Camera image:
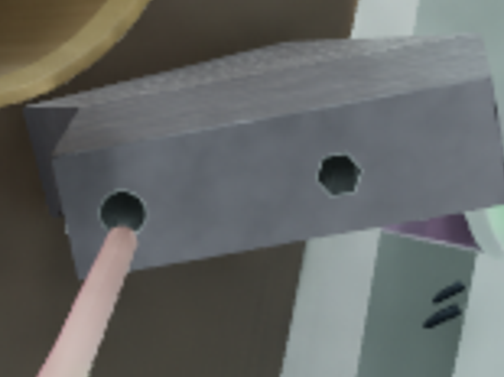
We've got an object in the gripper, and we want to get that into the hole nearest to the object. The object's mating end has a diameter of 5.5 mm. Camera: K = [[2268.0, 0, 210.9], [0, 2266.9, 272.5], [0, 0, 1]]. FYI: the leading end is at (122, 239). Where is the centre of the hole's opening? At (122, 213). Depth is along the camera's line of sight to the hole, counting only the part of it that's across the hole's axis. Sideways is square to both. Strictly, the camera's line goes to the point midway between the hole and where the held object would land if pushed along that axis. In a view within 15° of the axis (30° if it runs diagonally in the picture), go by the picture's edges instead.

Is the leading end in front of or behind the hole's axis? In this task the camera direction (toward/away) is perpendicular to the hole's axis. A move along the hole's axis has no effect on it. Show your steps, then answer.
Leading end at (122, 239), hole at (122, 213)
Gap along the axis ≈ 42.3 mm
Pushed straight in, it lands at (147, 178)
Its miss has a component of 42.0 px toward the viewer
Scale that way ≈ 5.21 px/mm
Offset = 42.0 / 5.21 = 8.1 mm
Answer: In front
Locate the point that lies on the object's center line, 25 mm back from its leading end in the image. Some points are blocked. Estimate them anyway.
(105, 279)
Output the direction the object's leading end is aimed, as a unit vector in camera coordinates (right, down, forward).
[0.07, -0.27, 0.96]
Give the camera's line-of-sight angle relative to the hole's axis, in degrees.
16
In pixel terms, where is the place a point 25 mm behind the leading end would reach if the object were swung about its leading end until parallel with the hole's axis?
(105, 282)
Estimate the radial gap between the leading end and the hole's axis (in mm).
8.2
